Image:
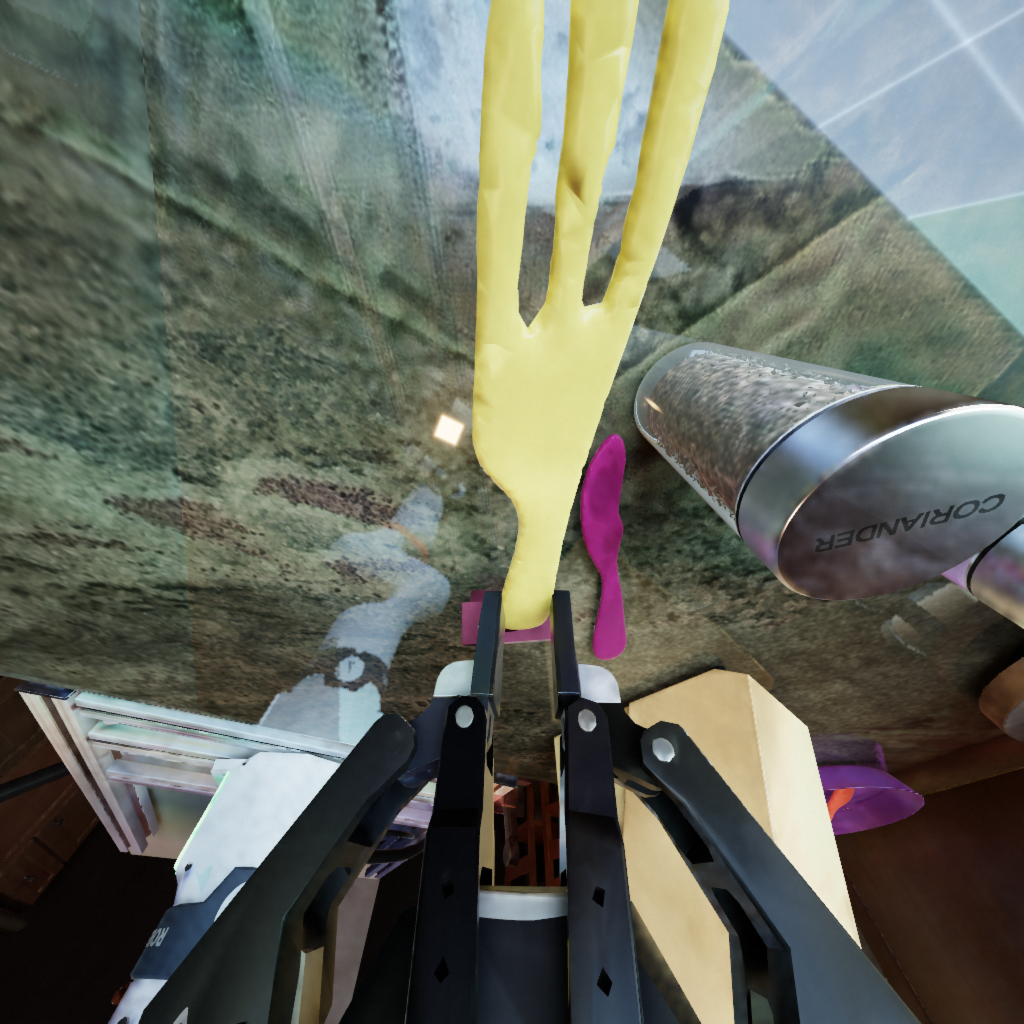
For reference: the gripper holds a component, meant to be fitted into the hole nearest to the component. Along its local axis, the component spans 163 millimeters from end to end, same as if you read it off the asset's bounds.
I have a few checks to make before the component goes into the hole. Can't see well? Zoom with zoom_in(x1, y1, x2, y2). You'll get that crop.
zoom_in(400, 550, 550, 700)
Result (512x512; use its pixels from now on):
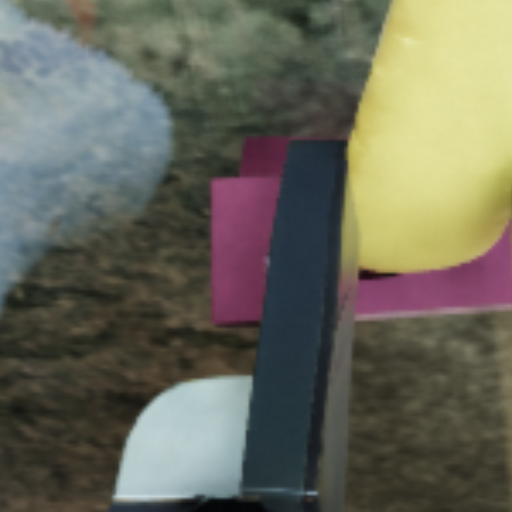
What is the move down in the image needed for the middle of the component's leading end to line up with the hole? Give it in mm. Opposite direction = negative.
-0.8
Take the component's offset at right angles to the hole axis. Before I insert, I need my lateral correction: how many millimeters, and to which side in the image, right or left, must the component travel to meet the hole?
8.7 mm, left
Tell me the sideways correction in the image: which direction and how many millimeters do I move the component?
Left, 8.7 mm
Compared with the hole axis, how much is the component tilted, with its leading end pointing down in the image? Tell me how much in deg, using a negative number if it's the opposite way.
+13
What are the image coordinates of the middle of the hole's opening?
(349, 258)
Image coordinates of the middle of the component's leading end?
(412, 264)
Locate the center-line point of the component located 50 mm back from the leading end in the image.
(430, 114)
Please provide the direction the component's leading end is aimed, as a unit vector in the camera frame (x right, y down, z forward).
[-0.01, 0.60, 0.80]
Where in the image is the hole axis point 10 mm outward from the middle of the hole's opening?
(349, 252)
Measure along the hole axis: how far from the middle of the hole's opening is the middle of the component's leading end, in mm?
Can't tell exactly when looking along the axis: about 0 to 16 mm. A side view would help.
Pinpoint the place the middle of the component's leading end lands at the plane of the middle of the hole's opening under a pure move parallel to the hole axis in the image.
(411, 264)
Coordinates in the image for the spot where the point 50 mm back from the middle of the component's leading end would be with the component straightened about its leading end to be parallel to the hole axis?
(437, 227)
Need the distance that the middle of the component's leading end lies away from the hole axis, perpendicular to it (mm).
8.8 mm
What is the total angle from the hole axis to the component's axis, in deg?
13 degrees
